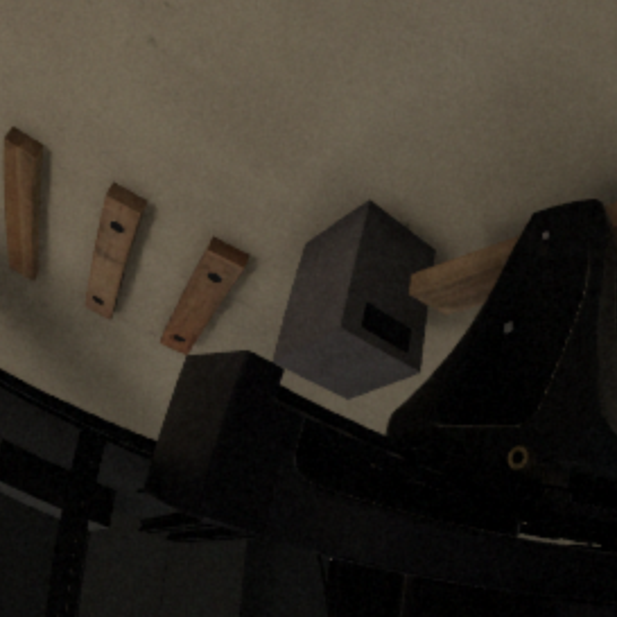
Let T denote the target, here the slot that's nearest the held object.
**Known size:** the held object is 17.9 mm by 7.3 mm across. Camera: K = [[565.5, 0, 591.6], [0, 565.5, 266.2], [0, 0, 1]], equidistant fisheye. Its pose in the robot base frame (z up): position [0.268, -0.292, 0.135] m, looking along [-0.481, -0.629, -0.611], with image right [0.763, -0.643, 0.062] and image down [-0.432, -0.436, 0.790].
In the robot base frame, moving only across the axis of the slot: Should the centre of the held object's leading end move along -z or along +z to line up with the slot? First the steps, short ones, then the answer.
Move toward the bottom of the picture ≈ 3.7 mm, along [-0.11, -0.70, 0.70]
Move to the far side ≈ -8.8 mm, along [-0.11, -0.70, -0.71]
z: 3.7 × 0.7 + -8.8 × -0.71 = 8.8 mm
=> +z
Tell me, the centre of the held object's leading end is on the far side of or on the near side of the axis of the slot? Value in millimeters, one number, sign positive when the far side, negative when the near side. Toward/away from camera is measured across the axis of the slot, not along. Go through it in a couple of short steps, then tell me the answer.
Leading end at (428, 295), slot at (387, 328)
Gap along the axis ≈ 14.1 mm
Pushed straight in, it lands at (399, 309)
Its miss has a component of 18.1 px to the far side
Scale that way ≈ 2.07 px/mm
Offset = 18.1 / 2.07 = 8.7 mm
=> 8.7
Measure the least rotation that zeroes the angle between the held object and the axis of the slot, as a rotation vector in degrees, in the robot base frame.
[1, 3, 4]
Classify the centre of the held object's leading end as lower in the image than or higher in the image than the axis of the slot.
higher
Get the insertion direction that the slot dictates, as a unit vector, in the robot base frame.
[-0.99, 0.15, 0.00]
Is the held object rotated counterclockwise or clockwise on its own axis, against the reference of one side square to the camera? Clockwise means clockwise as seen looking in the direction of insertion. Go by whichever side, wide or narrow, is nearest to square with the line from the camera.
clockwise
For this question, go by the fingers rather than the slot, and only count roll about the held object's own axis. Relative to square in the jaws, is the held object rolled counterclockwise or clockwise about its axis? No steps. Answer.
counterclockwise
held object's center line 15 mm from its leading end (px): (466, 283)
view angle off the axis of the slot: 46°
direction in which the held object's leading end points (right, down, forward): [-0.89, 0.27, 0.36]
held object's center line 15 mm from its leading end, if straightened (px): (463, 278)
